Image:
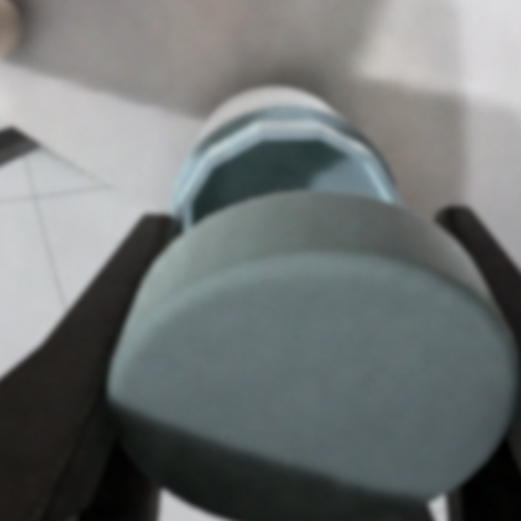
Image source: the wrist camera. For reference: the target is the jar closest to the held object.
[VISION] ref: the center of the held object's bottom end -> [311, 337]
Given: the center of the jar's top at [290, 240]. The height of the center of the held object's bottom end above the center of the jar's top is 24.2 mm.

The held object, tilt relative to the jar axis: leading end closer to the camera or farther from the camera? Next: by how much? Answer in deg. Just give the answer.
Closer, 11 deg
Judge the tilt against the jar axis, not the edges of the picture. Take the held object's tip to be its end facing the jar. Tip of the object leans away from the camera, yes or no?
No
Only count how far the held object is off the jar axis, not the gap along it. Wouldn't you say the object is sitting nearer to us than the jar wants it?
No
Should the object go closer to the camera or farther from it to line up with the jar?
Closer
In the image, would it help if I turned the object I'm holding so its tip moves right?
No
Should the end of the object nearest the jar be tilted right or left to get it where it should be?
left
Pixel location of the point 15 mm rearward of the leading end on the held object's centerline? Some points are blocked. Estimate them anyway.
[316, 419]
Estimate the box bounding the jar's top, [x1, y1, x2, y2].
[174, 129, 405, 341]
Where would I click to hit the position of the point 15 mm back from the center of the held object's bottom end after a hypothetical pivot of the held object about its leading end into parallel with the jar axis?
[325, 397]
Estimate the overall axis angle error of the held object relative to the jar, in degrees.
12 deg
